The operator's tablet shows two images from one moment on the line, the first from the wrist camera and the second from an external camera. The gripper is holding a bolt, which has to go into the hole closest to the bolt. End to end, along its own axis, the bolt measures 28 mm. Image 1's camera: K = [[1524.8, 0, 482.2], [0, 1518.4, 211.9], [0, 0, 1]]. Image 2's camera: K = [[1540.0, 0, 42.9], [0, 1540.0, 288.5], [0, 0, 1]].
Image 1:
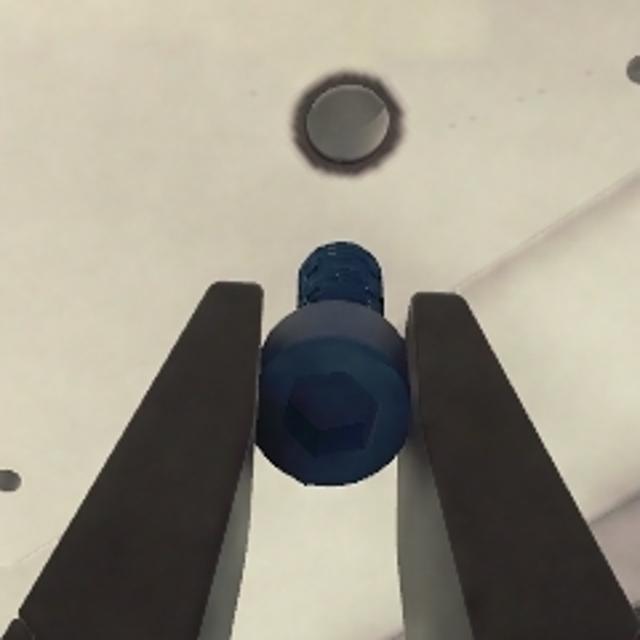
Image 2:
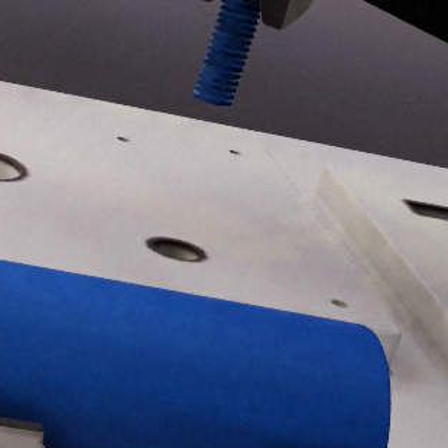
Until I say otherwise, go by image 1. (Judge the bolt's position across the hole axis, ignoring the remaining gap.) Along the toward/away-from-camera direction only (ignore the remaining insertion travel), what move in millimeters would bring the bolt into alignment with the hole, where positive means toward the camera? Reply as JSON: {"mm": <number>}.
{"mm": 2.9}
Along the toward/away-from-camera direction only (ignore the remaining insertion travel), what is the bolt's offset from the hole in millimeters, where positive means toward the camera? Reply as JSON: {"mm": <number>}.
{"mm": -2.9}
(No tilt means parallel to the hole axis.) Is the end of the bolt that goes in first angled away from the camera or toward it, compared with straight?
away
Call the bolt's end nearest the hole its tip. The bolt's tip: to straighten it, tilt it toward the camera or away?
Toward, by 6.8°.
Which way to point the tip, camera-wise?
Toward the camera.
